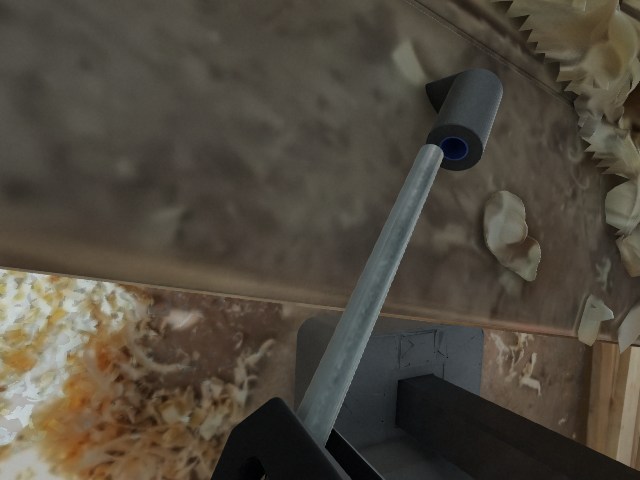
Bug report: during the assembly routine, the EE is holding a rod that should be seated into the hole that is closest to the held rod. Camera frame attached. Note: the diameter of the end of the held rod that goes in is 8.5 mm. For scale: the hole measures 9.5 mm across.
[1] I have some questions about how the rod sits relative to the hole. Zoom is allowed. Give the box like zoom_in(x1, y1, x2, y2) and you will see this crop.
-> zoom_in(350, 80, 500, 230)
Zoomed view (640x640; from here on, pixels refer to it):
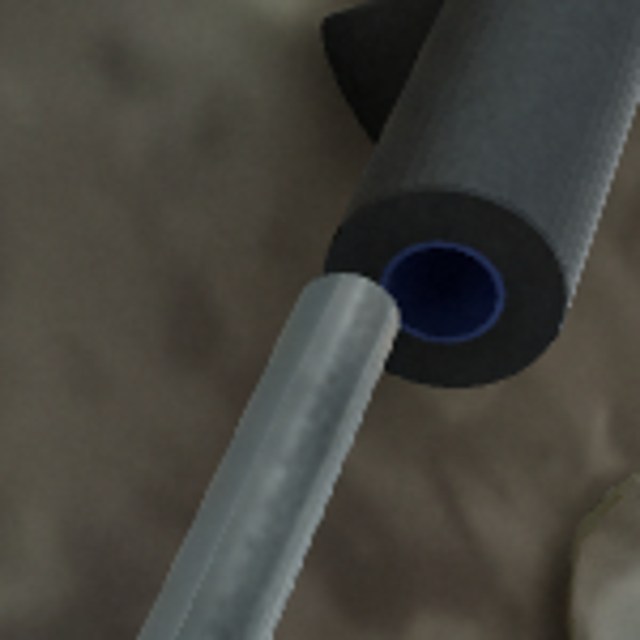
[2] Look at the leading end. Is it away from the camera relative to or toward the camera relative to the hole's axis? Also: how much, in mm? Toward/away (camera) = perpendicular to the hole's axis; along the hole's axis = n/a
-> 5 mm toward
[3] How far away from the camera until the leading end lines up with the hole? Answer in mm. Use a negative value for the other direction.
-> 5
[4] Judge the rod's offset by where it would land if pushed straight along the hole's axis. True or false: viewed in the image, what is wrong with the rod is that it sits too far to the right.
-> False
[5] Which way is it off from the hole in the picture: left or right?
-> Left
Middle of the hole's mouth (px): (441, 293)
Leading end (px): (350, 309)
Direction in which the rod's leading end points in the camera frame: [0.41, -0.72, 0.56]
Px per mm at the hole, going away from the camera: 9.5
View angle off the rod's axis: 39 degrees
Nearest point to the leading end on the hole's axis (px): (405, 381)
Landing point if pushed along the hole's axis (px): (388, 222)
